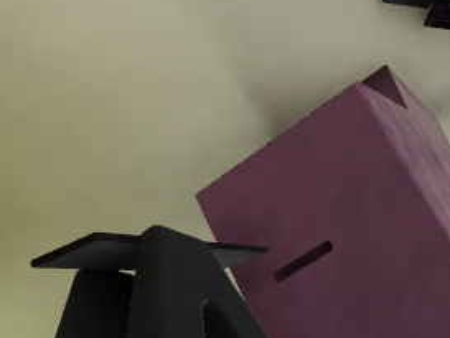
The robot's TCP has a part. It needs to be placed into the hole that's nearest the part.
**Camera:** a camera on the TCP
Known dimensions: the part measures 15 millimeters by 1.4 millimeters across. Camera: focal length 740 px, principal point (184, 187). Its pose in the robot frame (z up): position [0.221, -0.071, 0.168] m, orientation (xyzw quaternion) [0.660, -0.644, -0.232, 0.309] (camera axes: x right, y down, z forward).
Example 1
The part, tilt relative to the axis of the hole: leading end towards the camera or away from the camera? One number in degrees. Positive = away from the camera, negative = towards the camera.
-0.4

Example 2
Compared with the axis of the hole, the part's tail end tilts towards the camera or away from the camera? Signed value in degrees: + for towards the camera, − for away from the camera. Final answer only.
-0.4

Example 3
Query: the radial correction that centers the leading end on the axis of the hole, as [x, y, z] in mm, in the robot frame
[5.0, -8.5, 5.0]

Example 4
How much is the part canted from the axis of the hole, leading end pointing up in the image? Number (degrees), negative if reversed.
-1.4

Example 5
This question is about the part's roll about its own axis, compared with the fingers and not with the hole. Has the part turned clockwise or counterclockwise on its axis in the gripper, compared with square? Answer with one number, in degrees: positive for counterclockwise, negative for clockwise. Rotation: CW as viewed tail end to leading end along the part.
-6.4

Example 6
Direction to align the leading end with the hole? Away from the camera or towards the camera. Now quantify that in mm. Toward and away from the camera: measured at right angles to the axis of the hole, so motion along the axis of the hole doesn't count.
11 mm towards

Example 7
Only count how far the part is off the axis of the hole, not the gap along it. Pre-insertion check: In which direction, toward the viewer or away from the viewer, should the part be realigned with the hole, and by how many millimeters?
Toward the viewer, 11 mm

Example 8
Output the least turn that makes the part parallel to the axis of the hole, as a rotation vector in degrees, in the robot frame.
[1, -1, 0]

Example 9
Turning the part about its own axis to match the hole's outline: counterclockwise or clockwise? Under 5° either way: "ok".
Counterclockwise

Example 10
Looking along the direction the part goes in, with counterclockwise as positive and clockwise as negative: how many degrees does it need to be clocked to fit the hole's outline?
10.8°

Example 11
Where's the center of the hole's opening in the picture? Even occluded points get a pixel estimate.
(302, 261)

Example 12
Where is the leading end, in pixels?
(240, 259)

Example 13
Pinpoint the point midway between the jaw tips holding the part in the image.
(140, 254)

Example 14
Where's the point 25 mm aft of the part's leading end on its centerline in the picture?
(178, 256)

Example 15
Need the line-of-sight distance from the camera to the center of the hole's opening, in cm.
17.0 cm

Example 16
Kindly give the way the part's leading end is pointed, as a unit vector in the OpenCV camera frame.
[0.55, 0.11, 0.83]

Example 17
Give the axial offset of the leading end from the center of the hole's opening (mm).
9

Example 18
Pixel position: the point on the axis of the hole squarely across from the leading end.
(285, 261)

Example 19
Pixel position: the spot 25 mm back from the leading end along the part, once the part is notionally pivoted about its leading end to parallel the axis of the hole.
(179, 259)

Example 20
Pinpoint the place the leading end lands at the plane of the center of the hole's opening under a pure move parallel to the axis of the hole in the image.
(258, 260)

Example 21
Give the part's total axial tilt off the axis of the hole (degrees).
1.4
